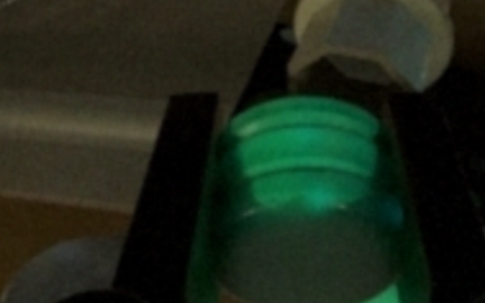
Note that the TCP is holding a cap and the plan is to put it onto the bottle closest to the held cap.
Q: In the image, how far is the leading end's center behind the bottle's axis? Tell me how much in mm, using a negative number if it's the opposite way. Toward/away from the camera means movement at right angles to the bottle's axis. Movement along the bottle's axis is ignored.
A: 3
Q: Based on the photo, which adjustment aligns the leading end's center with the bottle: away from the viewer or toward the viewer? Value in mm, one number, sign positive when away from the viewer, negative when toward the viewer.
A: -3
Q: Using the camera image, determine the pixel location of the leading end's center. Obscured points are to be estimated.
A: (304, 158)
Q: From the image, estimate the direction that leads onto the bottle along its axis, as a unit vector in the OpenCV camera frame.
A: [0.28, -0.59, 0.75]
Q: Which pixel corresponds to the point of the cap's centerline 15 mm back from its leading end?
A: (304, 253)
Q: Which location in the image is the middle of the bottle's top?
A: (350, 99)
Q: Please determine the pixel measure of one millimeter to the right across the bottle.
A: 6.8
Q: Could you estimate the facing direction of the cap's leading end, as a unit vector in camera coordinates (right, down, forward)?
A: [0.01, -0.64, 0.77]
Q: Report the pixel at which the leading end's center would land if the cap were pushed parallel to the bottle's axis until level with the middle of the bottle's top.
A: (323, 105)
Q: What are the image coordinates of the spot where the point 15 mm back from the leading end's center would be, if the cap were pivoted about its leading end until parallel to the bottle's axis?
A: (271, 247)
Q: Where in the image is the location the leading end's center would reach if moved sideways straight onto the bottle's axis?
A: (333, 152)
